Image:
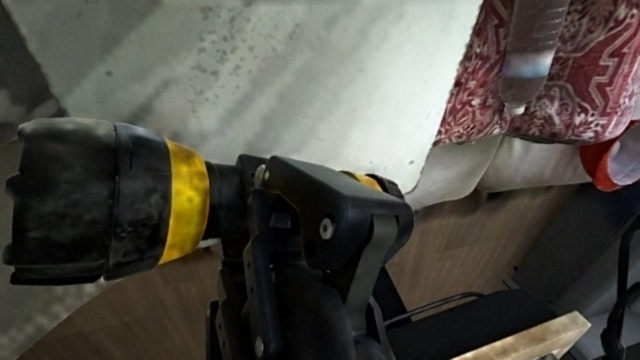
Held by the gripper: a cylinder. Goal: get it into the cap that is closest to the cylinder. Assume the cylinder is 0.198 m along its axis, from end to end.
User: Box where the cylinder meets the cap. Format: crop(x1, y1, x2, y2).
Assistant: crop(160, 80, 440, 360)
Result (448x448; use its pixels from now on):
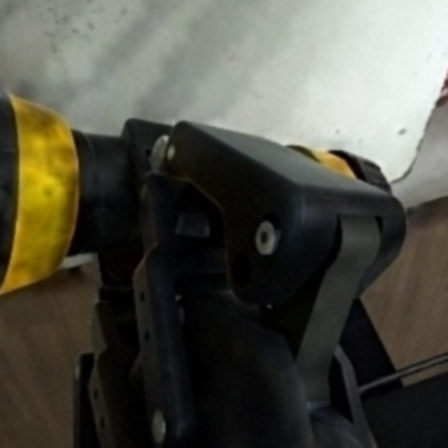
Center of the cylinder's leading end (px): (323, 195)
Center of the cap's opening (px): (330, 196)
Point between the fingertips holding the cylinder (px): (132, 174)
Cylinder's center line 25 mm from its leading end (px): (290, 195)
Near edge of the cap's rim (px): (365, 201)
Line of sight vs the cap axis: 42 degrees
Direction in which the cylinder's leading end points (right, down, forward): [0.75, 0.06, 0.65]
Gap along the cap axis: 8.1 mm
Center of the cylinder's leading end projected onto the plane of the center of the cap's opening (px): (333, 197)

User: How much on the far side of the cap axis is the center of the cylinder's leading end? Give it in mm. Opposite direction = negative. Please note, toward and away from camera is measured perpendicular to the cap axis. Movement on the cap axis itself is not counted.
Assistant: -2.4

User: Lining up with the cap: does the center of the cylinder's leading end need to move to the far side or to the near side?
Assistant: Far side

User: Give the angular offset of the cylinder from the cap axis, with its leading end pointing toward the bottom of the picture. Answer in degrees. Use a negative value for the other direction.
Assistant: -4

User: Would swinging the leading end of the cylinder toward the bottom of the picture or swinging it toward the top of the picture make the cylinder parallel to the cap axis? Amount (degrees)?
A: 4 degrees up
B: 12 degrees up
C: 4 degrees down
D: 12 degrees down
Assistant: C

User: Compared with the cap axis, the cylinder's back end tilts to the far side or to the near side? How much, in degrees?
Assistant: 3 degrees to the near side

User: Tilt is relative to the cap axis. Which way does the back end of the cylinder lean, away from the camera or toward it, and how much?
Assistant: Toward the camera, 3 degrees.
